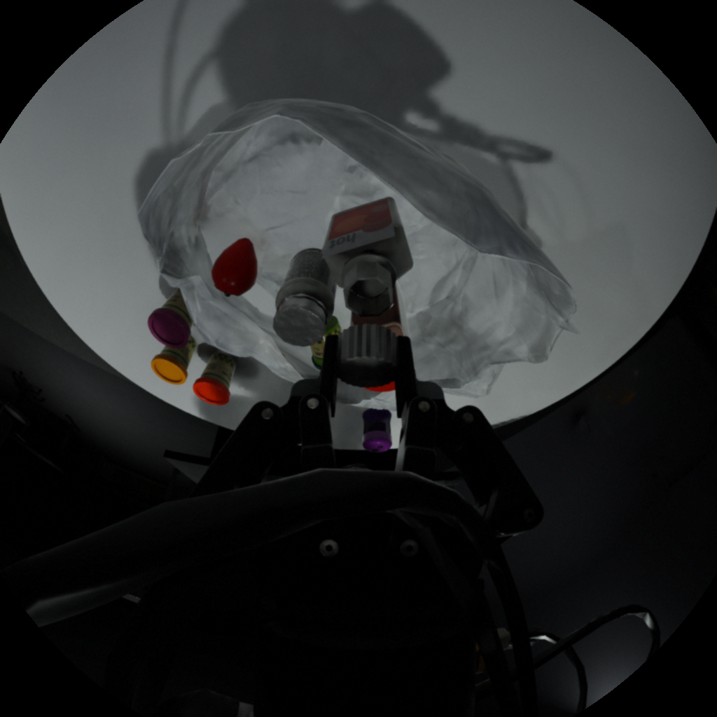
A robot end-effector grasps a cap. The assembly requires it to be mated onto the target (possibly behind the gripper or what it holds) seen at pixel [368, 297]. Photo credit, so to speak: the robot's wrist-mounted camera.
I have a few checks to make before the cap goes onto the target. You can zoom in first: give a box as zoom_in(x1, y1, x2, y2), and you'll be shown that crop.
zoom_in(280, 260, 450, 430)
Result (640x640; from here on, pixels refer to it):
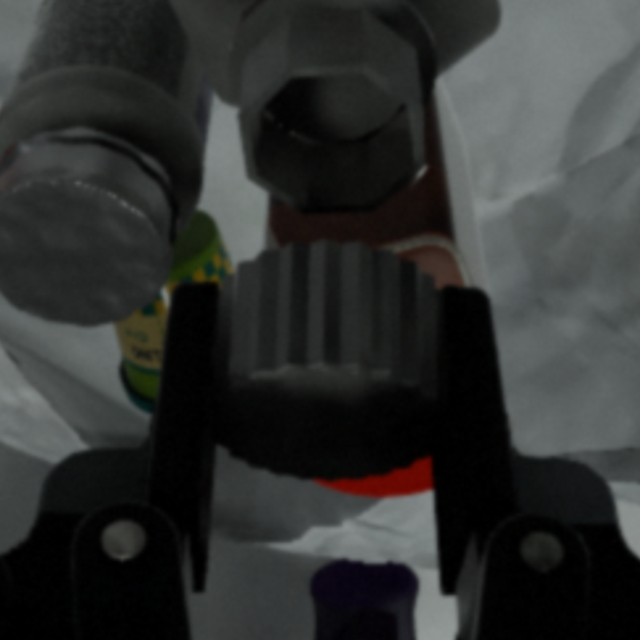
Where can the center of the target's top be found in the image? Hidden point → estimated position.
[332, 142]
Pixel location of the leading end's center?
[329, 311]
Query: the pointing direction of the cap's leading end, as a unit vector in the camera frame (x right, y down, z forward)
[0.03, -0.86, 0.51]
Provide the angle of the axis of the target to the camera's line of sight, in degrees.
36°
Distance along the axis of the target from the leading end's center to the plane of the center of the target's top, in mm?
16.6 mm
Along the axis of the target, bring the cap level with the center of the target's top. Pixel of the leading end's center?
[329, 234]
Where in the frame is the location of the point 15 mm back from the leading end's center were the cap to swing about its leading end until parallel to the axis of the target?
[329, 393]
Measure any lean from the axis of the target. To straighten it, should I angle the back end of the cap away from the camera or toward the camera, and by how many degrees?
Toward the camera, 11 degrees
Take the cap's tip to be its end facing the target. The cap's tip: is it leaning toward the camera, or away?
toward
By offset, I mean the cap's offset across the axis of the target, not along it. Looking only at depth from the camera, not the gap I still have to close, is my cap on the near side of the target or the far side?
It's on the far side.
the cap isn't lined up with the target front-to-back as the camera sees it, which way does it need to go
forward, toward the camera
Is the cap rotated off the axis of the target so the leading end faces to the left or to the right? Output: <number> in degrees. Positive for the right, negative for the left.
1
